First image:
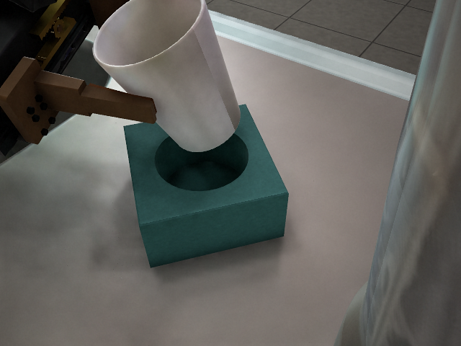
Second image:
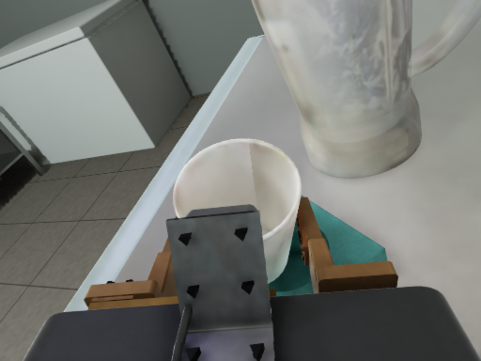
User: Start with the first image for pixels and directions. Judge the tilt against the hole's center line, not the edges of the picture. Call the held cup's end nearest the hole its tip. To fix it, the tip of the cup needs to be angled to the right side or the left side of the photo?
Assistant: It needs to be angled to the left side.

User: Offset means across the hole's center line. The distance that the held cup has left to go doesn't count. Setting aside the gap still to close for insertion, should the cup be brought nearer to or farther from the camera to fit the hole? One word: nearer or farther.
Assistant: nearer

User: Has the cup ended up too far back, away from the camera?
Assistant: Yes

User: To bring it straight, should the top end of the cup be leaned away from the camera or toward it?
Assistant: Lean it 5 degrees away from the camera.

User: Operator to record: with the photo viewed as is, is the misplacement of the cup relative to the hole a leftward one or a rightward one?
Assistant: Rightward

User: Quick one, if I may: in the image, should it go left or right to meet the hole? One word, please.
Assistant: left

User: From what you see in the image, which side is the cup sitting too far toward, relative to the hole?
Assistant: The right
